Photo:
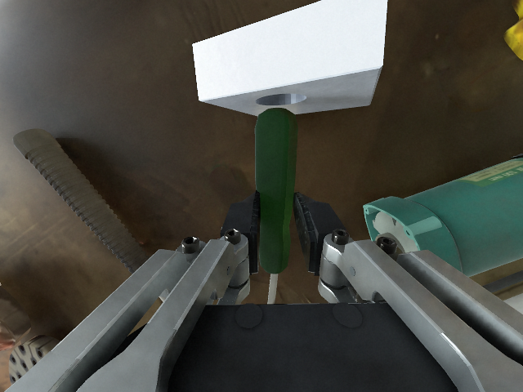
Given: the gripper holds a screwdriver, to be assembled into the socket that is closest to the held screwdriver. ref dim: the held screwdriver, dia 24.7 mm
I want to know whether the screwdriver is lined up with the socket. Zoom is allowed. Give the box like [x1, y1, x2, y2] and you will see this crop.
[160, 70, 350, 260]
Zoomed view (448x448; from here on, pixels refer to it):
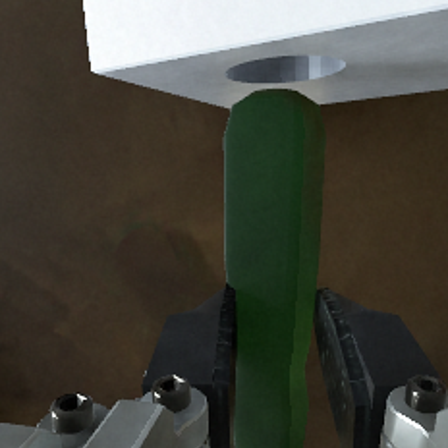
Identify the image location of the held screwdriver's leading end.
[276, 93]
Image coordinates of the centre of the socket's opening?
[284, 71]
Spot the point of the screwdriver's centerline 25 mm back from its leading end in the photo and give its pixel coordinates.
[272, 200]
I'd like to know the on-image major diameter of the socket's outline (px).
122
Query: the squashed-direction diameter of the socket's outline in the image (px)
27
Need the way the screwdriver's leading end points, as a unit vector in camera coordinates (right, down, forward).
[0.03, -0.98, -0.18]
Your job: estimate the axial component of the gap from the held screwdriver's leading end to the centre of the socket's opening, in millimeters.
4.8
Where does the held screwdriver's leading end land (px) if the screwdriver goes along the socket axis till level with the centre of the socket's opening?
[276, 72]
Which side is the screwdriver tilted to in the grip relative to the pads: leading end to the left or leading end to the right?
Right
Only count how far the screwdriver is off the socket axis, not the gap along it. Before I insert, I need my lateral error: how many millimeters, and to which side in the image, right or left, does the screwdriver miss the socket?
1.9 mm, left
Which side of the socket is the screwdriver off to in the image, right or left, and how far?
Left, 1.9 mm
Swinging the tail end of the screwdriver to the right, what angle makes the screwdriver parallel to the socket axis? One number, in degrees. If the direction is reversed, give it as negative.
4
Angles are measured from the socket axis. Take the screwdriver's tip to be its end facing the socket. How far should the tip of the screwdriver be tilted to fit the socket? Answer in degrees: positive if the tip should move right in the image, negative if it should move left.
-4°
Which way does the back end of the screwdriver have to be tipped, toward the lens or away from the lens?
Away from the lens
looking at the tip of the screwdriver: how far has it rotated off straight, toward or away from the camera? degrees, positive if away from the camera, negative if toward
+3°
